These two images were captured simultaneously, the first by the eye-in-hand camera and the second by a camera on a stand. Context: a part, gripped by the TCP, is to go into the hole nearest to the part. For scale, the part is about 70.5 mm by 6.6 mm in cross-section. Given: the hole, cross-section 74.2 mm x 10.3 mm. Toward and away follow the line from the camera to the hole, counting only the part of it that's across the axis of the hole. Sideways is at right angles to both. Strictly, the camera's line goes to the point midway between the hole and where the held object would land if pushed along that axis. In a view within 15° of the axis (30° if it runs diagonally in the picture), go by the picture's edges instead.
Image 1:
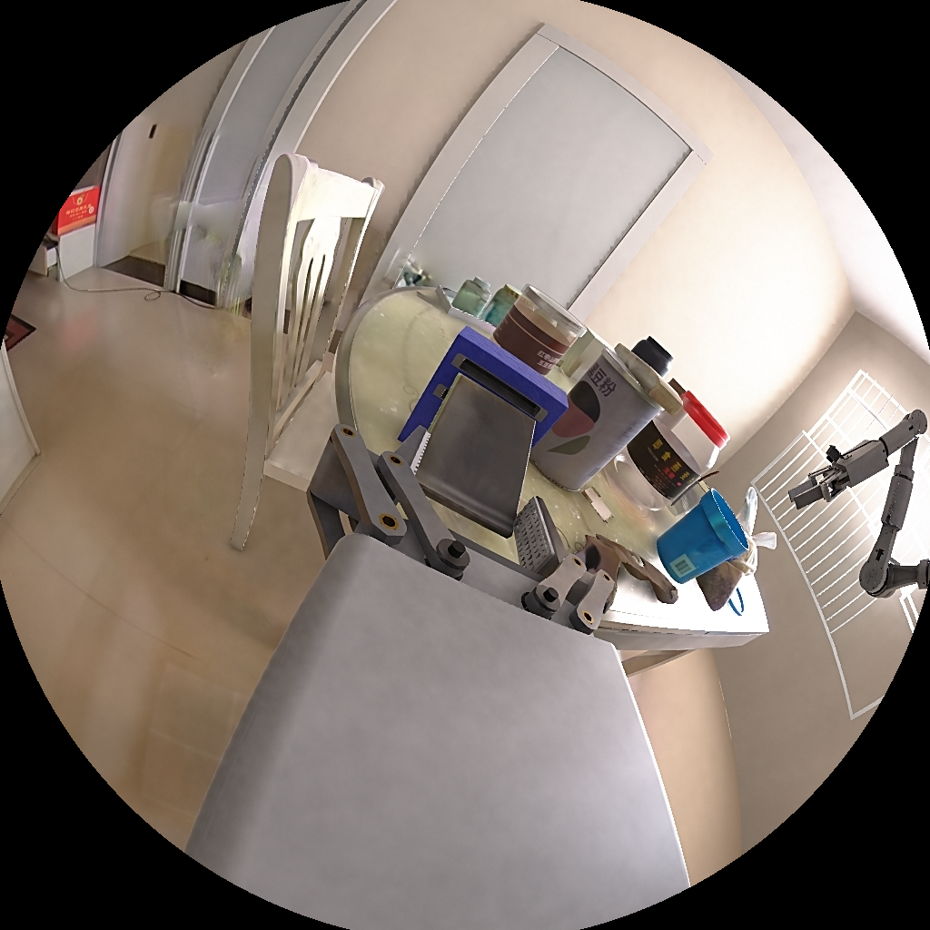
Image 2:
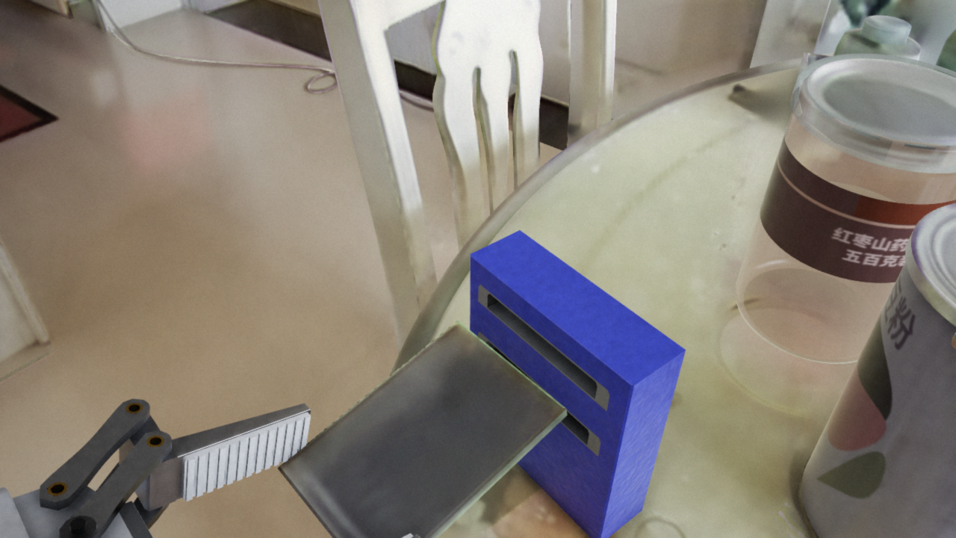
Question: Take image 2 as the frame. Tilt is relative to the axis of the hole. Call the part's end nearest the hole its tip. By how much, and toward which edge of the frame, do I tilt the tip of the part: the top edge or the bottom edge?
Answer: 10° toward the bottom edge
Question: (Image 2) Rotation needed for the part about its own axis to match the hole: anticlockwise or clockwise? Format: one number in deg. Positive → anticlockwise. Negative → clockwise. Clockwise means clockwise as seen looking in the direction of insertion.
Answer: 1
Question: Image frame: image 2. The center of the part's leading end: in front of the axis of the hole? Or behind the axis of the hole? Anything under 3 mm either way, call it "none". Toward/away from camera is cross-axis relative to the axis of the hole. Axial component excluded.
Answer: none
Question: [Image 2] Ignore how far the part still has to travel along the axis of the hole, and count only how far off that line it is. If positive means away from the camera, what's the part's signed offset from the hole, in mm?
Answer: +1.7 mm
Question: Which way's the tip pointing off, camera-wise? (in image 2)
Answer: Toward the camera.
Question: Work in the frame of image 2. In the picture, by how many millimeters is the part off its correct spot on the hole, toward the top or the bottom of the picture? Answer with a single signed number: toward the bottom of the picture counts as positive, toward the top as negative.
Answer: +1.7 mm
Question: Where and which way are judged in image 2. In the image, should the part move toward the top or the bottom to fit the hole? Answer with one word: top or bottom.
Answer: top
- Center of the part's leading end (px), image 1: x=497, y=398
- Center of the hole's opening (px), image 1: x=500, y=387
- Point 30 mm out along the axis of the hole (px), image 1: x=496, y=402
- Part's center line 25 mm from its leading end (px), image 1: x=490, y=419
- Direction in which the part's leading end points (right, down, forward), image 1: [0.27, -0.73, 0.63]
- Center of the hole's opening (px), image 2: x=538, y=342
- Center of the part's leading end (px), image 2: x=509, y=364
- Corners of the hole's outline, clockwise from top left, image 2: x=487, y=292, x=597, y=383, x=595, y=399, x=487, y=307
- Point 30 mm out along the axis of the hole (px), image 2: x=487, y=372
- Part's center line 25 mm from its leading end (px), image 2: x=468, y=400
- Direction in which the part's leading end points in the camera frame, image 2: [0.73, -0.58, 0.36]
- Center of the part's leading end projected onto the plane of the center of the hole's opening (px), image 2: x=538, y=346
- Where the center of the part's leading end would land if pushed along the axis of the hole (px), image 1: x=499, y=390
